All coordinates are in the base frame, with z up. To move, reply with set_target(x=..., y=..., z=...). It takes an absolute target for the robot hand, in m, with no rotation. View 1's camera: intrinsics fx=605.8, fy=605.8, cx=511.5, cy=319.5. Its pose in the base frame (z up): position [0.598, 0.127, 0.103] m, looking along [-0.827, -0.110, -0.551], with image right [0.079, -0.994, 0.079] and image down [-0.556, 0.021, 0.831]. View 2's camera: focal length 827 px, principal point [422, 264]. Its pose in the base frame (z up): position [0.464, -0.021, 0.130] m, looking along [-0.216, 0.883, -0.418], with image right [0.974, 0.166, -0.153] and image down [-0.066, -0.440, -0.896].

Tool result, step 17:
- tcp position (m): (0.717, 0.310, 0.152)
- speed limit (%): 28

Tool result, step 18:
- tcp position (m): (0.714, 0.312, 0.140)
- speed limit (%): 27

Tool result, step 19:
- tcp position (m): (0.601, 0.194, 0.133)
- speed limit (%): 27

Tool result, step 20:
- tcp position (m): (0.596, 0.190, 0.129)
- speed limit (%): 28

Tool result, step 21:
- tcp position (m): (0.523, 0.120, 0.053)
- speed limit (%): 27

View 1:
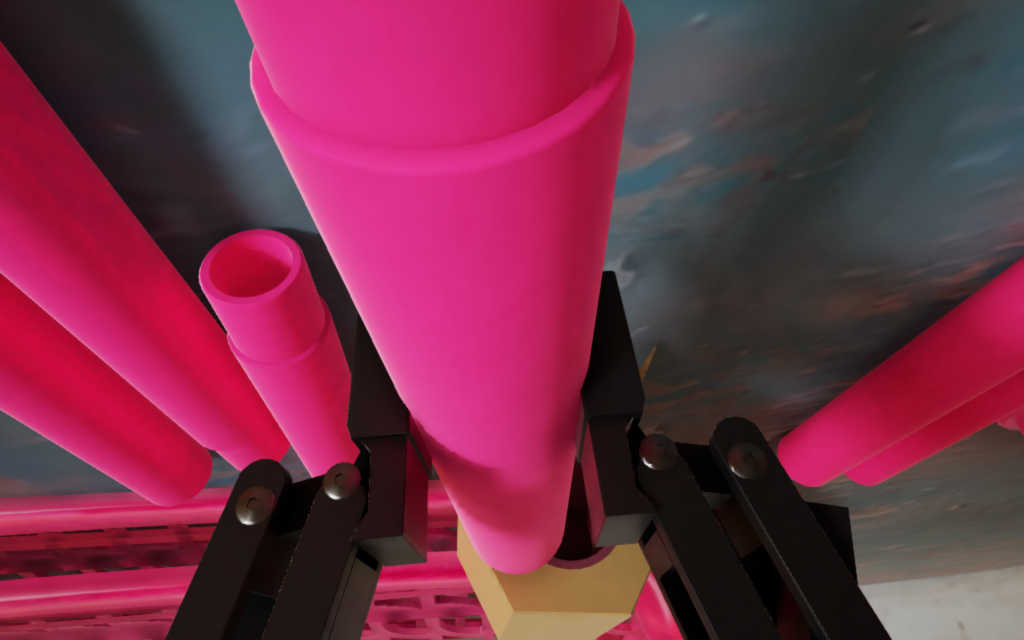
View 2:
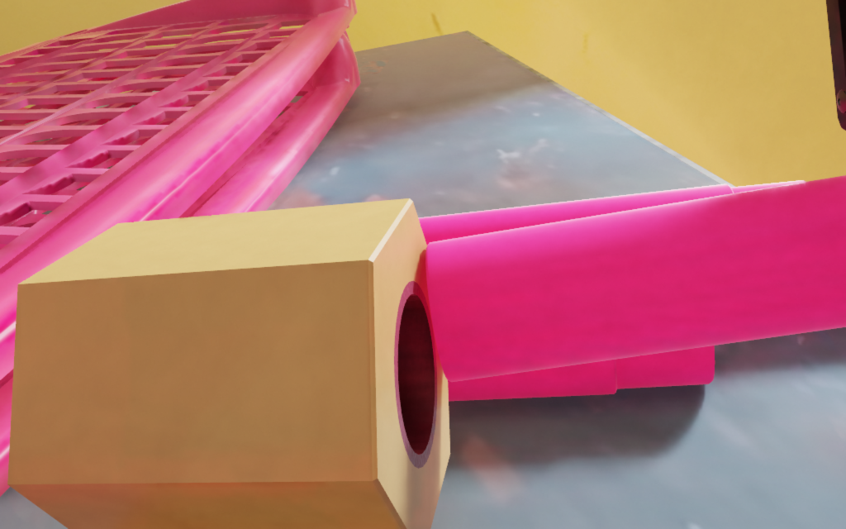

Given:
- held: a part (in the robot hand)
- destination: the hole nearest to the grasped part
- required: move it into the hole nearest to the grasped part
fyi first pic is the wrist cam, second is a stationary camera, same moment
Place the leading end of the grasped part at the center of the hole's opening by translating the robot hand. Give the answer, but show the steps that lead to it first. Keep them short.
Now at (0.523, 0.120, 0.053)
Move by (-0.002, -0.015, -0.003)
x: 0.523 - 0.002 = 0.521
y: 0.120 - 0.015 = 0.105
z: 0.053 - 0.003 = 0.050
Final answer: set_target(x=0.521, y=0.105, z=0.050)
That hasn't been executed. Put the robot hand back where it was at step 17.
set_target(x=0.717, y=0.310, z=0.152)
